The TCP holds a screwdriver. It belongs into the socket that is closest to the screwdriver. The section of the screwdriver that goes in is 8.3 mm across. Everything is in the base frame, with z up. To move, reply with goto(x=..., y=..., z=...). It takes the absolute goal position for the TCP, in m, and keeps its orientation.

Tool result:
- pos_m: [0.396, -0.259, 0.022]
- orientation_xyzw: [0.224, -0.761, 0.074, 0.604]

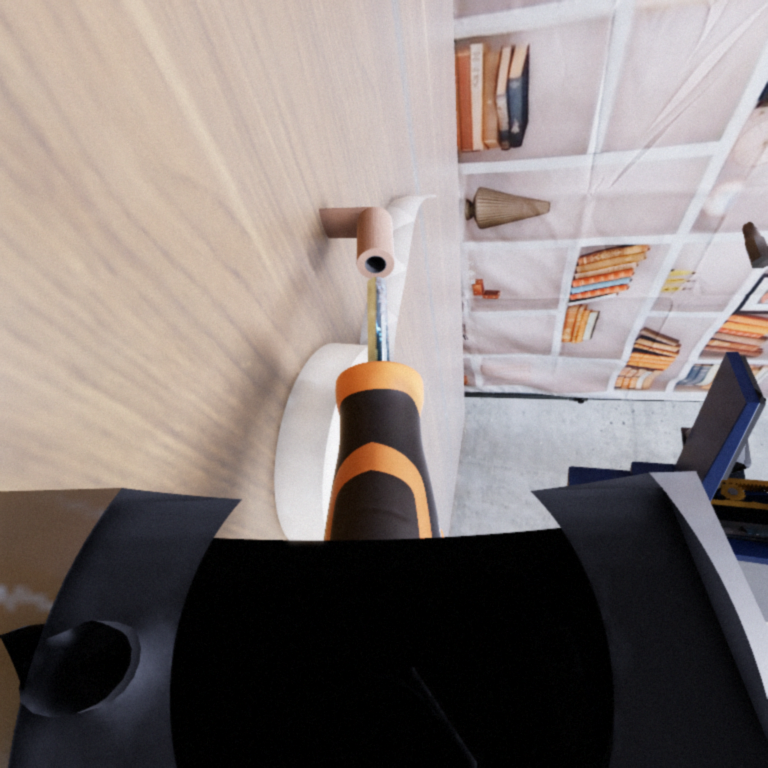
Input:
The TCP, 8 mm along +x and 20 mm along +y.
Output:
goto(x=0.404, y=-0.239, z=0.022)

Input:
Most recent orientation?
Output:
[0.224, -0.761, 0.074, 0.604]
